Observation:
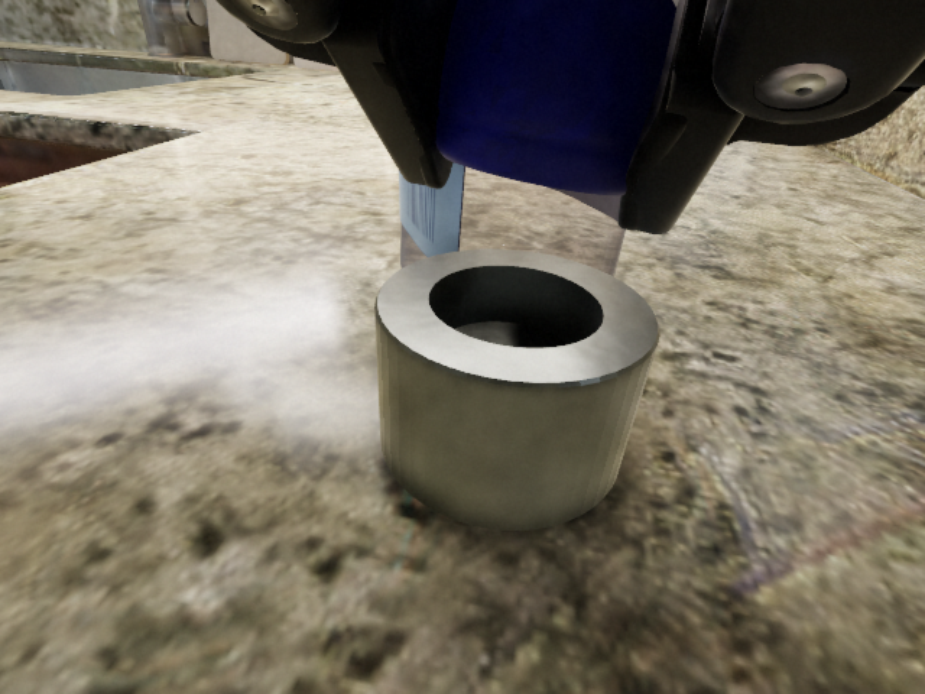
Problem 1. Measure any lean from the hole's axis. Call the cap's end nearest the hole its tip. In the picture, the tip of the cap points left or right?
left
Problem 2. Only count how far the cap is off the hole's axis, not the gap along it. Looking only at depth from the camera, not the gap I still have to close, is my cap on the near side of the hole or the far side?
It's on the near side.
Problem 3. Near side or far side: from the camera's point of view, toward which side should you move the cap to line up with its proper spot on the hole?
Far side
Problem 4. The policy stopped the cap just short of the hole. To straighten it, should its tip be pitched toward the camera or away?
Its tip should be pitched away from the camera.
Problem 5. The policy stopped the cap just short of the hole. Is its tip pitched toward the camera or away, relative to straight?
Its tip is pitched toward the camera.
